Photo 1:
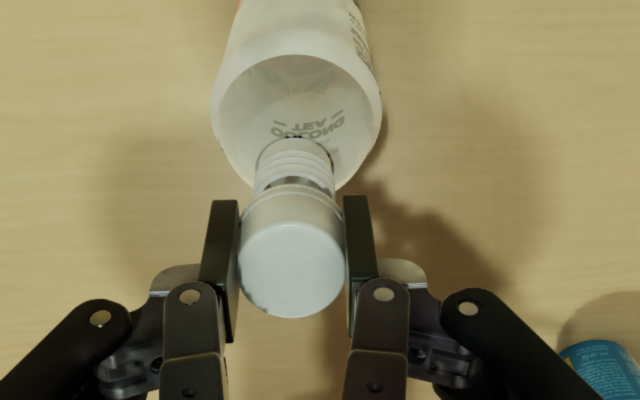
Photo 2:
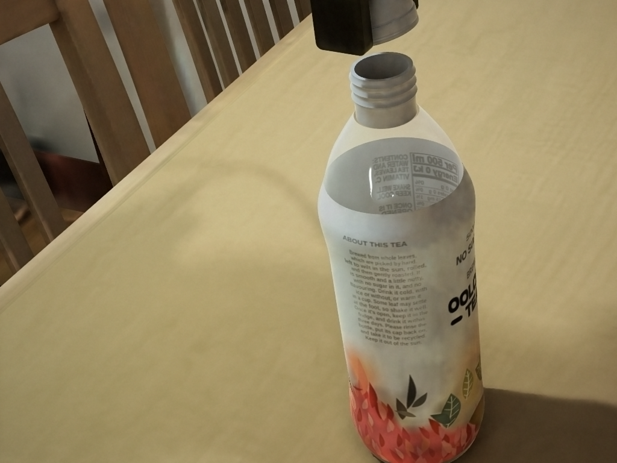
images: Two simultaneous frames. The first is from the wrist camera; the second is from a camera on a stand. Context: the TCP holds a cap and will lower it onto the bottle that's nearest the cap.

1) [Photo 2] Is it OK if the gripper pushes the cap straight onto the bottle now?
Not yet. Swing the cap's tail end 9 degrees to the right and 6 degrees toward the viewer, pivoting on its leading end. Then push it straight on.
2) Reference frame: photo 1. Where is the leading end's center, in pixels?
(292, 234)
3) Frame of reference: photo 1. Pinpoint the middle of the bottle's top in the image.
(293, 204)
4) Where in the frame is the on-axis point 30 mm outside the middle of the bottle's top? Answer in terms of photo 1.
(291, 266)
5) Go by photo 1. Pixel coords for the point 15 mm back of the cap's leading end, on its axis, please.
(291, 258)
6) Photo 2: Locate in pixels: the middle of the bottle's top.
(381, 66)
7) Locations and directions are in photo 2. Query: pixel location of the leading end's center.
(377, 30)
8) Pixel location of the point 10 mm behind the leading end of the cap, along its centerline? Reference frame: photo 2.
(371, 6)
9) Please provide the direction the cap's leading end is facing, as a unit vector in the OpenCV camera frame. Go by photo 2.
[0.29, 0.84, 0.46]
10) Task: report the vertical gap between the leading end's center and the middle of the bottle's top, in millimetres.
15.2
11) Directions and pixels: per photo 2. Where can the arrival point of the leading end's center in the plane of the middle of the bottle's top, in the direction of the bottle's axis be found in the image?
(381, 66)
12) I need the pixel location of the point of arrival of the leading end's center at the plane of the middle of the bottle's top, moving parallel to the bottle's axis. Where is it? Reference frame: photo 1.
(293, 205)
